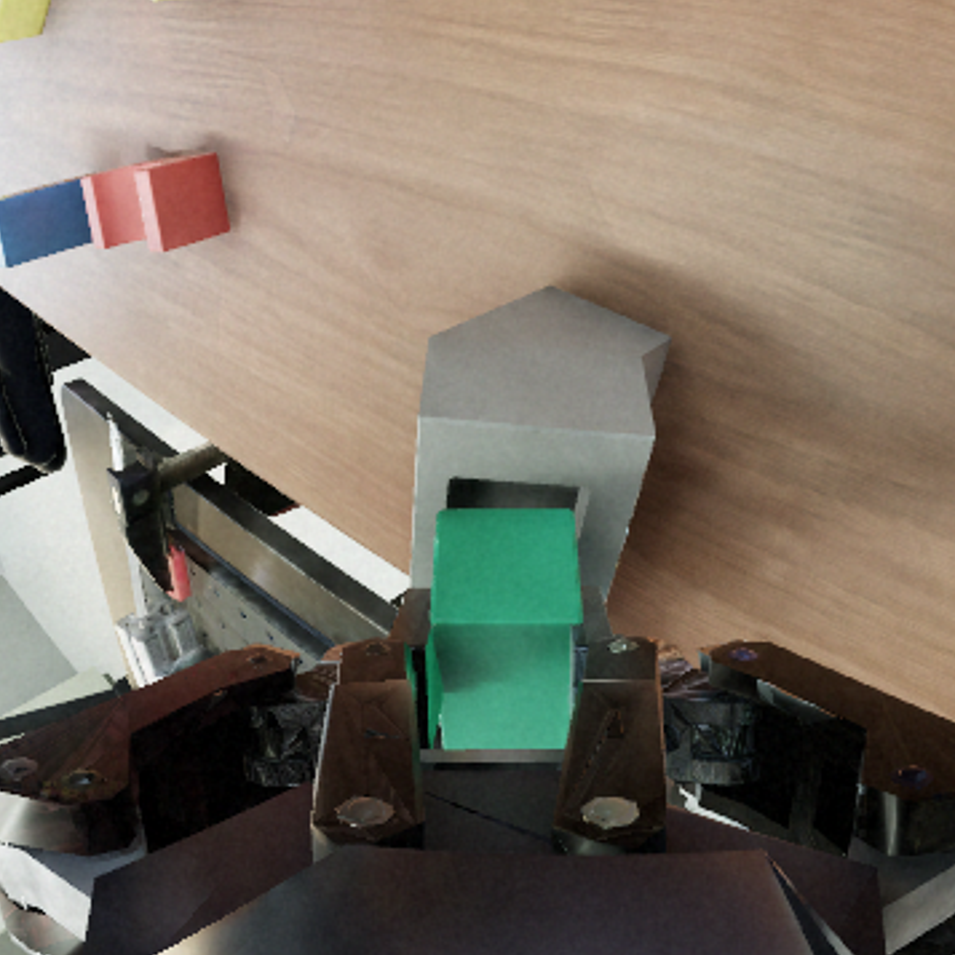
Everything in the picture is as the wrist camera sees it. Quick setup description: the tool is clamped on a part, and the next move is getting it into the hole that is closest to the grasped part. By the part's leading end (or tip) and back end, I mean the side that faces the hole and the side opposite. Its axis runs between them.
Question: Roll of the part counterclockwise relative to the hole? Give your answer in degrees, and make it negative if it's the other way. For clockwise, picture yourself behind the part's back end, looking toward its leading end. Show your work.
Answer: Across its leading end, its midline runs from [443, 594] to [567, 594]
Matched to the hole, that would run from [443, 590] to [566, 598]
So it's rolled about 6° counterclockwise
Final answer: 6
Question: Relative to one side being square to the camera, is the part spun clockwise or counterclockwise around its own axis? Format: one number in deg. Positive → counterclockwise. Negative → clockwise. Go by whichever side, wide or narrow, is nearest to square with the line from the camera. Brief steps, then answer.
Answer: Across its leading end, its midline runs from [443, 594] to [567, 594]
Square to the camera, that would run from [443, 594] to [567, 594]
So it's rolled about 0°
Final answer: 0
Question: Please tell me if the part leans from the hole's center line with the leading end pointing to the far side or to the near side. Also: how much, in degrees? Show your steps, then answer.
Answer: Leading end at [505, 594]
20 mm back along its center line: [504, 668]
If it were straight, that would be at [503, 667]
The difference has a component of 1.1 px to the far side
At about 2.55 px/mm, that's 1.1 / 2.55 = 0.4 mm
Its back end leans asin(0.4 / 20) = 1° that way, so its leading end points to the near side
Final answer: Near side, 1°
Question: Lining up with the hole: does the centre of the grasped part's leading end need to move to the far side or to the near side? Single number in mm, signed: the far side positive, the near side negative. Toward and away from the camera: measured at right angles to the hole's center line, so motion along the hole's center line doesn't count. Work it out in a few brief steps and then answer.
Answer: Leading end at [505, 594], hole at [504, 575]
Gap along the axis ≈ 4.2 mm
Pushed straight in, it lands at [505, 580]
Its miss has a component of 4.9 px to the far side
Scale that way ≈ 2.73 px/mm
Offset = 4.9 / 2.73 = 1.8 mm
Final answer: -1.8
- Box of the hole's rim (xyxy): [433, 476, 591, 653]
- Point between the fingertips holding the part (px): [505, 630]
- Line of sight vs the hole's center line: 51°
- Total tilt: 1°
